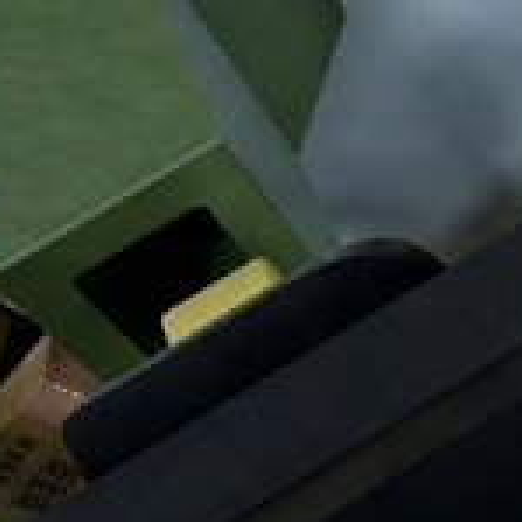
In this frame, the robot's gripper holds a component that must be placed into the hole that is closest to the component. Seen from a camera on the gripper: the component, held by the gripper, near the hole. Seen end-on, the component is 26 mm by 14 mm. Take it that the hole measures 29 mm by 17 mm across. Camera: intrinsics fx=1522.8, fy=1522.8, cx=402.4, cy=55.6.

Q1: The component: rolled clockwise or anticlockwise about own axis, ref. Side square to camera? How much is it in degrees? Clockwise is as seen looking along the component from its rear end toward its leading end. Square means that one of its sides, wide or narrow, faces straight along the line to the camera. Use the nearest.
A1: anticlockwise, 10.9 deg
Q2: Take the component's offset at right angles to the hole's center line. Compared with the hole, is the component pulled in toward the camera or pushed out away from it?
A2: Pushed out
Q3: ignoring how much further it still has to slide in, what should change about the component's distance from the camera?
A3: make it closer
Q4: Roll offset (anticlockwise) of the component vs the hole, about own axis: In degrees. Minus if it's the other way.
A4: -0.2
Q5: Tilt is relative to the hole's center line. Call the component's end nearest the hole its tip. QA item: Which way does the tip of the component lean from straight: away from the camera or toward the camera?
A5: The tip leans 5.3° away from the camera.
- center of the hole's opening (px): (191, 302)
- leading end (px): (257, 339)
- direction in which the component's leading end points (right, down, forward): [-0.37, -0.58, 0.73]
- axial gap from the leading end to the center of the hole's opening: 4.4 mm
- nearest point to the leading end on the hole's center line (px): (203, 331)
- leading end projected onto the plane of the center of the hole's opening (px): (246, 311)
